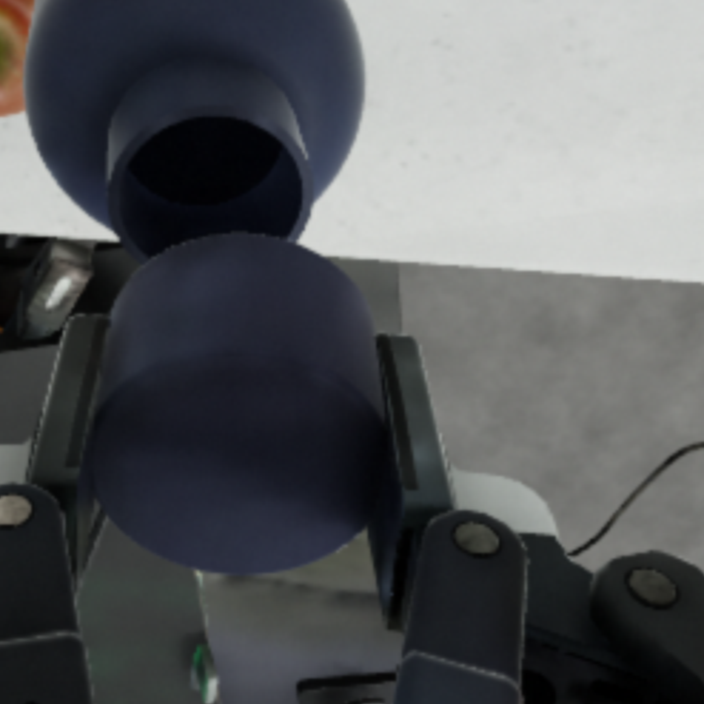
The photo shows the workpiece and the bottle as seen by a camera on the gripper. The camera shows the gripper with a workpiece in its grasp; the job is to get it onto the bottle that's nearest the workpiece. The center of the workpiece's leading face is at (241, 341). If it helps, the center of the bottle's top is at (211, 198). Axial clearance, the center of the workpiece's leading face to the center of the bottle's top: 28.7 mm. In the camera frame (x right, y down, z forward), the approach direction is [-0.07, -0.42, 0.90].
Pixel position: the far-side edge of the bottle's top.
(223, 285)
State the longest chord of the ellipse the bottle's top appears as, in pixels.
210 px
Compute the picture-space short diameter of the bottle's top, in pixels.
179 px
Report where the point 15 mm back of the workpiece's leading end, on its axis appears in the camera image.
(239, 408)
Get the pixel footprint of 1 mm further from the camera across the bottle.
4.9
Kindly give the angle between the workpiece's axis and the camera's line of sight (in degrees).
40°
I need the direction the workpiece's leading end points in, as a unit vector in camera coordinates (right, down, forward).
[0.04, -0.47, 0.88]
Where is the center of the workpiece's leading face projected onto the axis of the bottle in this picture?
(224, 292)
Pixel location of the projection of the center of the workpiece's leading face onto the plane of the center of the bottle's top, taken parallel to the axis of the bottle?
(226, 243)
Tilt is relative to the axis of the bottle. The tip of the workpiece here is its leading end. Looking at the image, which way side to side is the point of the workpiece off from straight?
Right
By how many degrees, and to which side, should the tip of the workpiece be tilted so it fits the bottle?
7° to the left
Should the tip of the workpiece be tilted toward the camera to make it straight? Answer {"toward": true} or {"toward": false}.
{"toward": false}
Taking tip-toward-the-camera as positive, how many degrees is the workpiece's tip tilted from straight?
2 degrees
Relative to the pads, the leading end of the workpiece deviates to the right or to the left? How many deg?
0°
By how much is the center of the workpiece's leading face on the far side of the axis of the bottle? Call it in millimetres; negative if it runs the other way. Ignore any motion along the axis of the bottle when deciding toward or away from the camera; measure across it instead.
9.6
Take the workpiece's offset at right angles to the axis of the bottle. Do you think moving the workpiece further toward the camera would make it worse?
No
